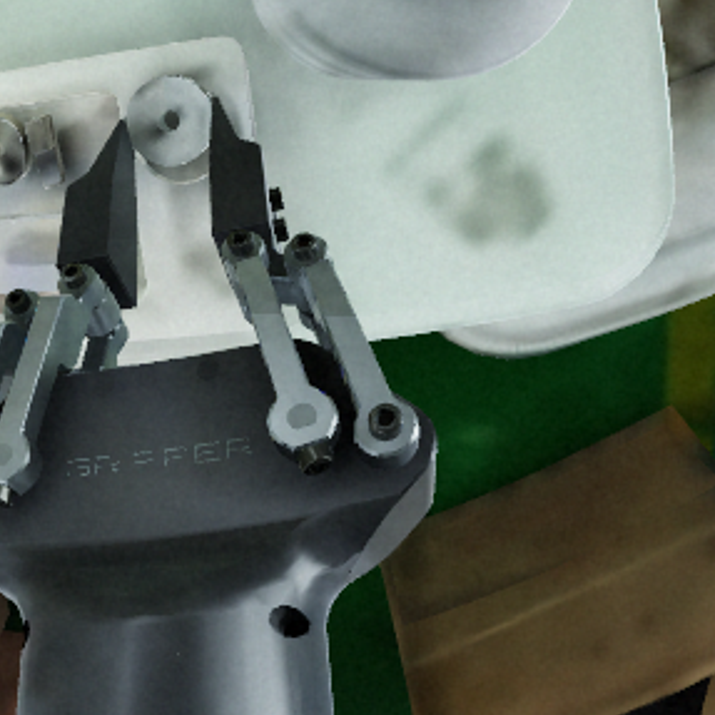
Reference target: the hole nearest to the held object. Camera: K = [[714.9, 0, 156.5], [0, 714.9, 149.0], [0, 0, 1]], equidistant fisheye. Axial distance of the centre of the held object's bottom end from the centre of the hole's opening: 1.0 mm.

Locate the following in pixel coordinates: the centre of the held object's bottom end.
[174, 119]
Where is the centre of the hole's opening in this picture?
[179, 139]
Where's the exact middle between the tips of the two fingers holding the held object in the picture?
[169, 112]
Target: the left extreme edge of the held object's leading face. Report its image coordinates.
[132, 118]
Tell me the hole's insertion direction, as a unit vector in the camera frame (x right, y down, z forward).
[0.15, -0.13, 0.98]
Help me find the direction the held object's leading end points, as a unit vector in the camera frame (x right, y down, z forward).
[0.18, -0.10, 0.98]
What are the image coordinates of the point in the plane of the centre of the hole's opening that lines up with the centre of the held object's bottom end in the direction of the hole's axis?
[175, 118]
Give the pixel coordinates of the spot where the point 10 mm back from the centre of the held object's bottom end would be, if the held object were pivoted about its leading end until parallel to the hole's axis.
[170, 122]
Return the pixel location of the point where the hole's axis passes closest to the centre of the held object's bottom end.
[179, 139]
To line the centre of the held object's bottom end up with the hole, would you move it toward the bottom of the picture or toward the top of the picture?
down
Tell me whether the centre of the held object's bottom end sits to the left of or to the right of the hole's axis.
left
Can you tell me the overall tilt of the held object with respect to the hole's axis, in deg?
2°
